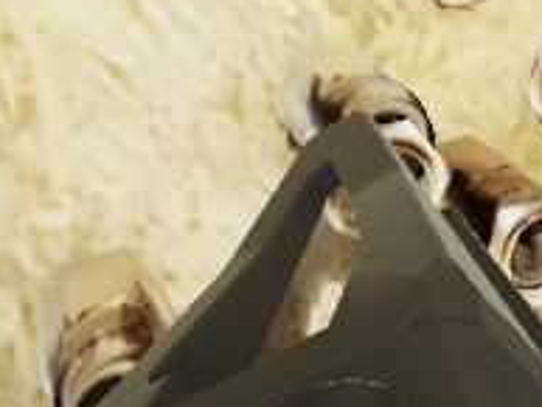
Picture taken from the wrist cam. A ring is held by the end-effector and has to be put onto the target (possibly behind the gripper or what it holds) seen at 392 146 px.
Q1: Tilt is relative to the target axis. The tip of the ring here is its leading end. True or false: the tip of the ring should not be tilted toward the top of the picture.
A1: True
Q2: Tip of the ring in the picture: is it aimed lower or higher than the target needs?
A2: higher
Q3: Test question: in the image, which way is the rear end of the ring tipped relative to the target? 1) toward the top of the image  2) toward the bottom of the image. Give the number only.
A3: 2
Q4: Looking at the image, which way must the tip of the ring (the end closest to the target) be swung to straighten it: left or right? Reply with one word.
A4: left
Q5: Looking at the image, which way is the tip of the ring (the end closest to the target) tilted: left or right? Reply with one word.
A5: right
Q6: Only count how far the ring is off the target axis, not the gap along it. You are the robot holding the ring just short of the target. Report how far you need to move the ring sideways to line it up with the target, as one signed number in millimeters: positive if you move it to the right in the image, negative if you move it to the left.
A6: +6.8 mm
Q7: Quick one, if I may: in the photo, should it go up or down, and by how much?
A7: Up, 3.3 mm
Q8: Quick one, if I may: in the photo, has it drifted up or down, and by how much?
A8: Down, 3.3 mm
